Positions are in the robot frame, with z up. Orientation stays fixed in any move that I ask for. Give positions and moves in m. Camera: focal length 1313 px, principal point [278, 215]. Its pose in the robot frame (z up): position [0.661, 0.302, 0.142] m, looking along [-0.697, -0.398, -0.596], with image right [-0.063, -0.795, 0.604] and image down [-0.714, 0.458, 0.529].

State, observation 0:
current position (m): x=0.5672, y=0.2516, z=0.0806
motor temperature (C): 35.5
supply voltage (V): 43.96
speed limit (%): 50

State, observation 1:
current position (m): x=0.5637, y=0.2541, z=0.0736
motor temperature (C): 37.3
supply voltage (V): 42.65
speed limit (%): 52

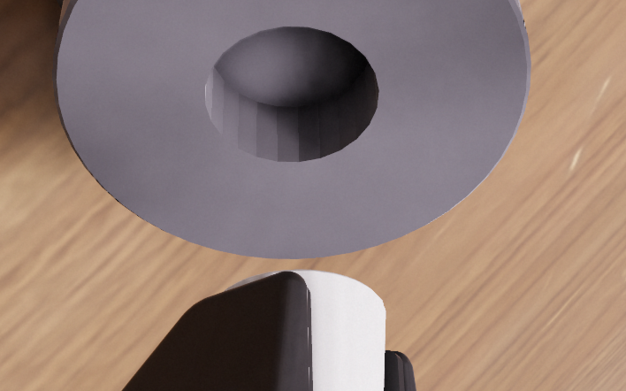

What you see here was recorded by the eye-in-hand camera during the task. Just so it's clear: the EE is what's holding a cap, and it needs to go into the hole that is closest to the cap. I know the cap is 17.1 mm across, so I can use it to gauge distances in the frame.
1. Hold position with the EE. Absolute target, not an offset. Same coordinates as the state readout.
x=0.5637, y=0.2541, z=0.0736
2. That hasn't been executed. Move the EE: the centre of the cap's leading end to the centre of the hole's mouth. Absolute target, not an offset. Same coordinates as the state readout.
x=0.5653, y=0.2355, z=0.0488
